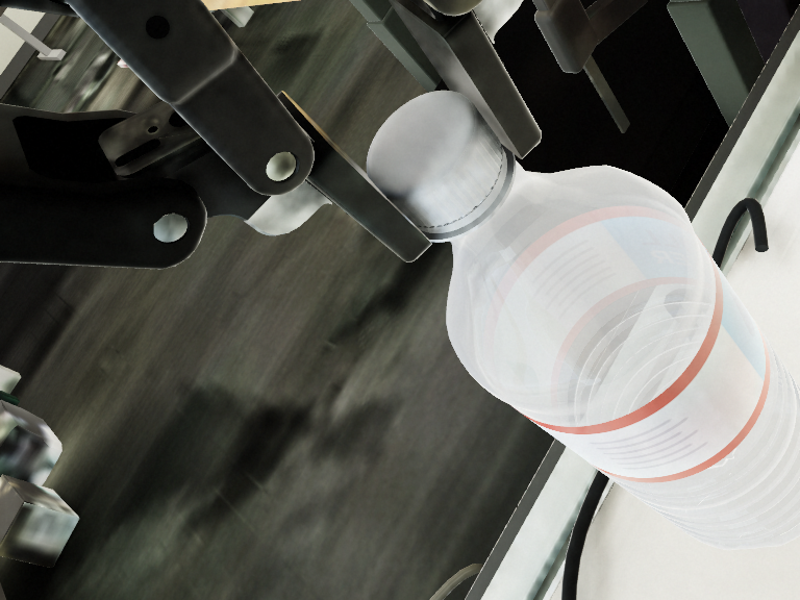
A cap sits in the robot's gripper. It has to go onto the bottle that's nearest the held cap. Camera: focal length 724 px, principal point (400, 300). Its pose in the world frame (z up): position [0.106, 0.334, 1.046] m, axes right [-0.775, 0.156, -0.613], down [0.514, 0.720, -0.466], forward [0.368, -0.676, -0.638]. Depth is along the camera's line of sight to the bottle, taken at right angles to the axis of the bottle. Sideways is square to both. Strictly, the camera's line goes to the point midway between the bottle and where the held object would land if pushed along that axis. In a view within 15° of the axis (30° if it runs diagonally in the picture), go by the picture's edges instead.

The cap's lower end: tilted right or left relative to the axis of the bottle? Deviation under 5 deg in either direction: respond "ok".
ok

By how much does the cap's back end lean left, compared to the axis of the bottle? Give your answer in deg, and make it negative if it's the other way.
-2.9

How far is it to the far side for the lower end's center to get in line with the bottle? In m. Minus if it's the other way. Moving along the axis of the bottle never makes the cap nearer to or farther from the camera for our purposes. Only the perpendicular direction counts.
0.0003

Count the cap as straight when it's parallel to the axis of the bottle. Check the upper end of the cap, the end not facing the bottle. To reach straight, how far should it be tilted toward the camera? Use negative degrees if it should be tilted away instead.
-6.8°

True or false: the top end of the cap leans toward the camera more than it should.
True

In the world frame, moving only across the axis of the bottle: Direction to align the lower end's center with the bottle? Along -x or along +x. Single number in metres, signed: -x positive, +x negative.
0.0014

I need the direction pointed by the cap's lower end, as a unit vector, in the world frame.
[0.08, -0.10, -0.99]

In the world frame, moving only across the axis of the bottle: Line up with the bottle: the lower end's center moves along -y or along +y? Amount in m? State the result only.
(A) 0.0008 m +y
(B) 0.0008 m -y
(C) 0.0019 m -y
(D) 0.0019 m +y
B

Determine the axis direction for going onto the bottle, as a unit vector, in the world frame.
[0.00, 0.00, -1.00]

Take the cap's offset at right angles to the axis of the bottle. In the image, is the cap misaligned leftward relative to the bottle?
Yes

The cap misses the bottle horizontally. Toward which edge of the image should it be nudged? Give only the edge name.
right

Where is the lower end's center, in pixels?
(457, 186)

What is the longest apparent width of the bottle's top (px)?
108 px

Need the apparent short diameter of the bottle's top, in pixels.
69 px

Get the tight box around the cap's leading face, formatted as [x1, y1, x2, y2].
[402, 132, 516, 243]

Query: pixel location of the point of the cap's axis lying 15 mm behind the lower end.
(421, 145)

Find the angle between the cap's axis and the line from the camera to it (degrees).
46.0 deg

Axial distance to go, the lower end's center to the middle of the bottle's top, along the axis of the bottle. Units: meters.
0.0121 m

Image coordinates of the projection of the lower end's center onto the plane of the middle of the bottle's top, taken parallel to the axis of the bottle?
(487, 217)
